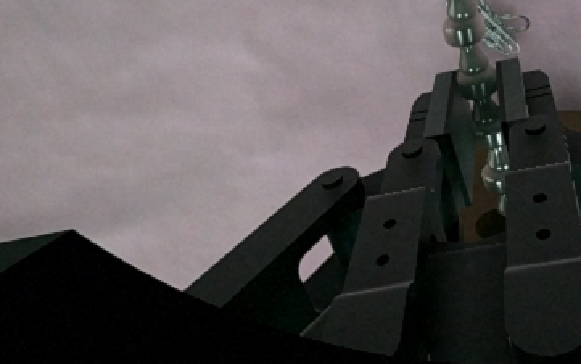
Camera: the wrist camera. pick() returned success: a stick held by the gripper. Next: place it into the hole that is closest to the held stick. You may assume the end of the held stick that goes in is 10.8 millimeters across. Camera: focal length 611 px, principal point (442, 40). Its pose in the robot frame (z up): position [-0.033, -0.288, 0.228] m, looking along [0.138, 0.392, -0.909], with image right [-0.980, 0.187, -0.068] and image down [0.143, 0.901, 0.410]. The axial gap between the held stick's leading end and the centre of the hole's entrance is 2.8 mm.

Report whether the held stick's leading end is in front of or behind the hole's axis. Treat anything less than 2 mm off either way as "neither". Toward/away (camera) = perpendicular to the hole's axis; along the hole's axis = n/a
neither
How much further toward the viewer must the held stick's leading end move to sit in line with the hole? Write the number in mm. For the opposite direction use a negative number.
+0.9
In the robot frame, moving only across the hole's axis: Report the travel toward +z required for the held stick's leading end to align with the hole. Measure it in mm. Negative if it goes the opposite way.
+1.8
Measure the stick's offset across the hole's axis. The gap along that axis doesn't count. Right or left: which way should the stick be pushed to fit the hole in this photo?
It should be pushed to the left.
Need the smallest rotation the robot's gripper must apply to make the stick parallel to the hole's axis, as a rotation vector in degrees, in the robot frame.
[-1, 0, 0]
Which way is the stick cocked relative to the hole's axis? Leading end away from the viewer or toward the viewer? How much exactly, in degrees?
1° toward
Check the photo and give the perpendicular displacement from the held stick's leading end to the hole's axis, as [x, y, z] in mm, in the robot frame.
[5.5, 0.4, 1.8]
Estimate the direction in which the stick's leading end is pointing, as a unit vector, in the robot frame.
[-0.07, 1.00, 0.01]
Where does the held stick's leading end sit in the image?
(511, 209)
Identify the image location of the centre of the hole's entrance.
(496, 223)
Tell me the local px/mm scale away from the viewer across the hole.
2.1
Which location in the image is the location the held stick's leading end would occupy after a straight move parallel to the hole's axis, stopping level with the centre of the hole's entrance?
(513, 216)
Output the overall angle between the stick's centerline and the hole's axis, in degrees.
1
